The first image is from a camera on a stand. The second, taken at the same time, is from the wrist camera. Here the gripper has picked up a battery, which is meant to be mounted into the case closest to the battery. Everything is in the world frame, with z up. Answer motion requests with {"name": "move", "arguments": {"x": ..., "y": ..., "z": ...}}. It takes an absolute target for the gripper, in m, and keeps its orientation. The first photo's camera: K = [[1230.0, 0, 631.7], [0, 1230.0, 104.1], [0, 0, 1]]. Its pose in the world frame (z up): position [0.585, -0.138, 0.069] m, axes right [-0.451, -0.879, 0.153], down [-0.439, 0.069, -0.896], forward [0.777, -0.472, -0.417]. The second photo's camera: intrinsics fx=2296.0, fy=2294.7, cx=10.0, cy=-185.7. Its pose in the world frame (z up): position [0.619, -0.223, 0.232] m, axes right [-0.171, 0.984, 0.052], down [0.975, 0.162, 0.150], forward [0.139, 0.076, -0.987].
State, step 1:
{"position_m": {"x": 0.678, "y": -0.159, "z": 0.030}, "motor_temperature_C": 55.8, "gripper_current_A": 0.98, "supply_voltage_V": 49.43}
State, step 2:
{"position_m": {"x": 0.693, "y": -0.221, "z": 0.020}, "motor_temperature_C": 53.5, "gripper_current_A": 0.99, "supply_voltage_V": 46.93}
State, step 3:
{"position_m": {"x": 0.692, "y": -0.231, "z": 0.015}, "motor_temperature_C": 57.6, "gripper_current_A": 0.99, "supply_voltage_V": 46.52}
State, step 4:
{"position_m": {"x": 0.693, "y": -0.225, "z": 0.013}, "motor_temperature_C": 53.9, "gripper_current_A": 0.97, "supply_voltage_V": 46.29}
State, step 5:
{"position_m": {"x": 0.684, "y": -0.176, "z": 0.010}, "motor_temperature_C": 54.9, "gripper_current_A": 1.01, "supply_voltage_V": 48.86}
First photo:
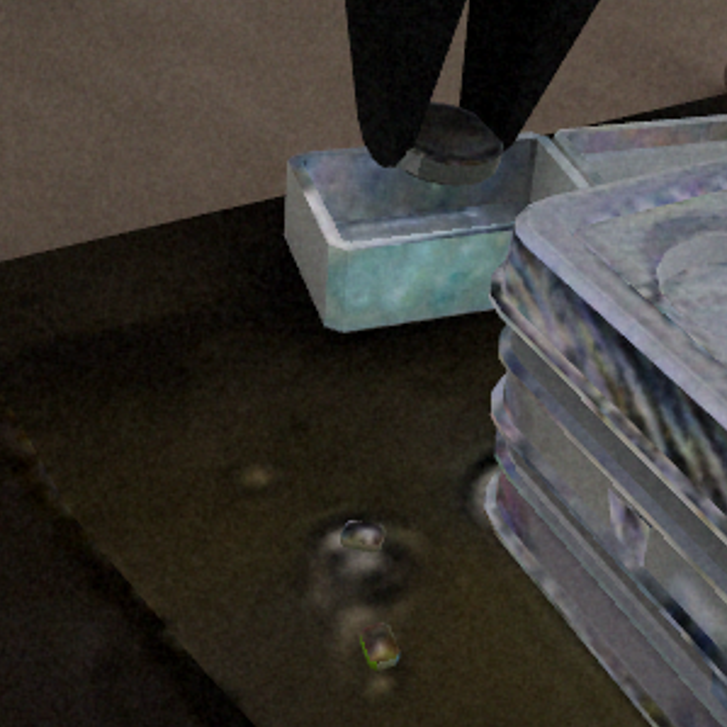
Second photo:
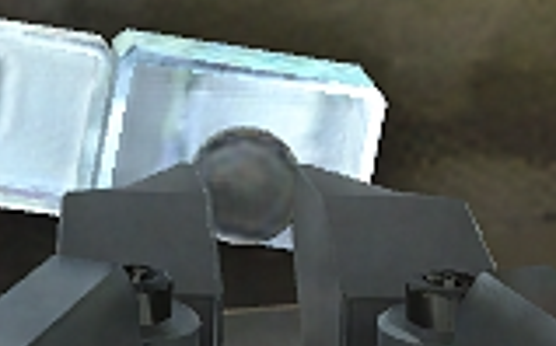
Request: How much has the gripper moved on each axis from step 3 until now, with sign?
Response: {"x": -0.008, "y": 0.055, "z": -0.005}
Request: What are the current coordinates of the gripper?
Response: {"x": 0.684, "y": -0.176, "z": 0.010}
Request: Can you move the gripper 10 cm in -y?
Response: {"name": "move", "arguments": {"x": 0.684, "y": -0.276, "z": 0.010}}
